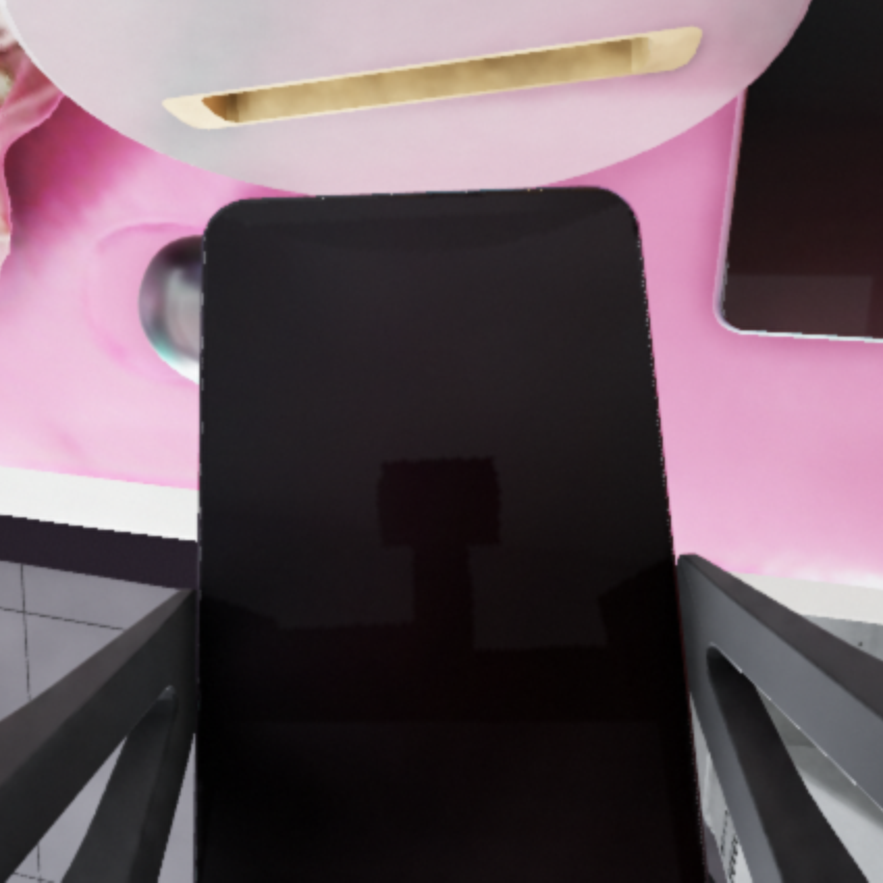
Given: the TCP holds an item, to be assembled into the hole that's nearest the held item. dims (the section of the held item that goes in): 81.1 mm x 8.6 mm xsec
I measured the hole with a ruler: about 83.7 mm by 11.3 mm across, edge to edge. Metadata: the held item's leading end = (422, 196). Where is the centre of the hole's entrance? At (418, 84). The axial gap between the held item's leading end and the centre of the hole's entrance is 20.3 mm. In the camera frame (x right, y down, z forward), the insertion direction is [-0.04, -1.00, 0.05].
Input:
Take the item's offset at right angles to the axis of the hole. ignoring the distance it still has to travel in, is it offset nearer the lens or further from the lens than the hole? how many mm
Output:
further from the lens, 3.0 mm

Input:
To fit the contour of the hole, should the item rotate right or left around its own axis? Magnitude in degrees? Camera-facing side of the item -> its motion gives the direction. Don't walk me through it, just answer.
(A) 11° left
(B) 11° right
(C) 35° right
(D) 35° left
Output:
A

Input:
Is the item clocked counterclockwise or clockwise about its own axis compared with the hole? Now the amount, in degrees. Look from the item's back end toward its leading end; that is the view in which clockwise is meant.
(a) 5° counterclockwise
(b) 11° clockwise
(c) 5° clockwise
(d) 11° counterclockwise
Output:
b

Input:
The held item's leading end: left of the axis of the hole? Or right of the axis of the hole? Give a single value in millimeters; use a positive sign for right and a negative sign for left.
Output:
-0.2

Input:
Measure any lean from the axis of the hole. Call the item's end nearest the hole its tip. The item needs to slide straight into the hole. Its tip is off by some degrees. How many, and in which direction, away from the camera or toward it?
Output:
7 degrees, away from the camera.
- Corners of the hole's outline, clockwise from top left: (196, 98), (656, 34), (646, 70), (226, 124)
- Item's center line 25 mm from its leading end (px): (428, 324)
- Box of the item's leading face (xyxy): [223, 180, 617, 212]
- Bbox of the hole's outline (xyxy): [196, 34, 656, 124]
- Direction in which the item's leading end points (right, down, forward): [-0.05, -0.99, 0.16]
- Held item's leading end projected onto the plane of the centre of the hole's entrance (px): (418, 92)
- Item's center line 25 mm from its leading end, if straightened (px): (428, 327)
